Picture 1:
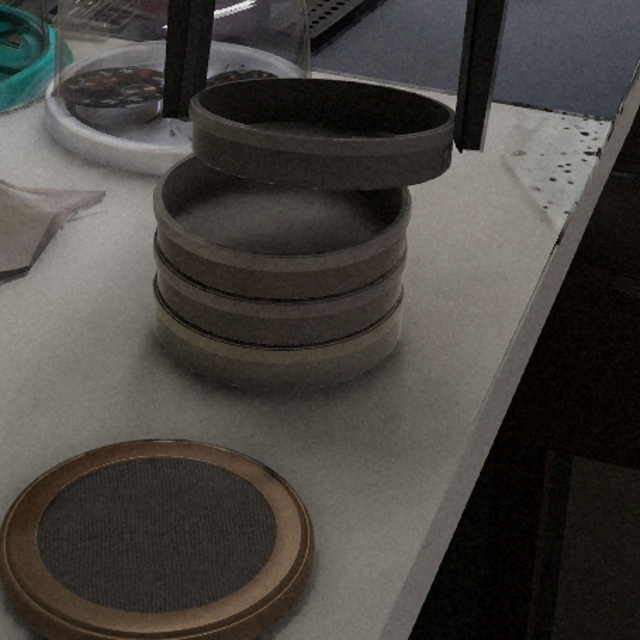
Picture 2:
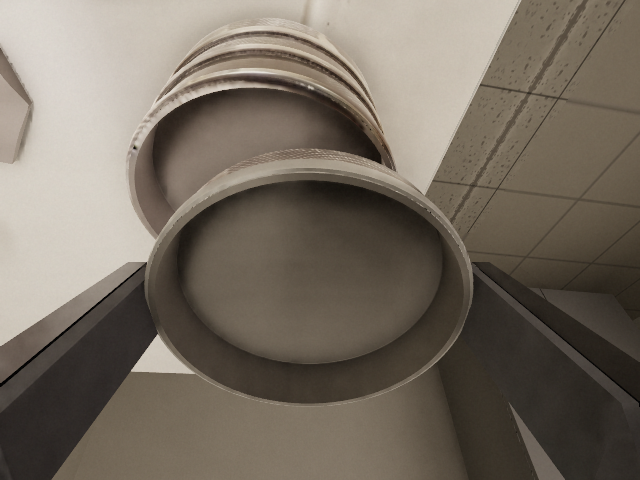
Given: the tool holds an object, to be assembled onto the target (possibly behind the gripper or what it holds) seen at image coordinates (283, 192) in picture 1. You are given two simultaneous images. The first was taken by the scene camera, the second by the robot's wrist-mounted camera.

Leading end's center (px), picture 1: [321, 155]
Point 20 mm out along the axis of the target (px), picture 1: [284, 125]
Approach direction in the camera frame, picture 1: [-0.03, 0.91, 0.42]
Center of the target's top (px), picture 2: [267, 210]
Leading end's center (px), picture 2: [311, 279]
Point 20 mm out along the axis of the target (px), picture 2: [260, 271]
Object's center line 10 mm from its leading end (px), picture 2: [311, 308]
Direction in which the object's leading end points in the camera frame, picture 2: [-0.03, -0.56, 0.83]
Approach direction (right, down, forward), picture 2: [-0.03, -0.72, 0.69]
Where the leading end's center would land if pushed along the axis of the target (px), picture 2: [310, 231]
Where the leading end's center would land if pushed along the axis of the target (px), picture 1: [319, 211]
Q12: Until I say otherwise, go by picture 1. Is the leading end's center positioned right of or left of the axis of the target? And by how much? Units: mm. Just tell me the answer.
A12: Right, 9.7 mm
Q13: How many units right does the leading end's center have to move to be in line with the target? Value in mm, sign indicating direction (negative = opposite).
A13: -9.7
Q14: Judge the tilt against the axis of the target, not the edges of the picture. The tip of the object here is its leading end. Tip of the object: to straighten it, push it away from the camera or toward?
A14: Away
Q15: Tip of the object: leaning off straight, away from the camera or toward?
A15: Toward
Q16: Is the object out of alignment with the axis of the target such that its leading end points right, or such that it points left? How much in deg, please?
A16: Left, 2 degrees
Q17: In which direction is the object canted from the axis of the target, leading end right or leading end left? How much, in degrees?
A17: Left, 2 degrees
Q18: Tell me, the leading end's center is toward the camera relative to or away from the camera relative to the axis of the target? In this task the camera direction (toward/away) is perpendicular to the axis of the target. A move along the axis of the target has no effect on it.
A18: Toward
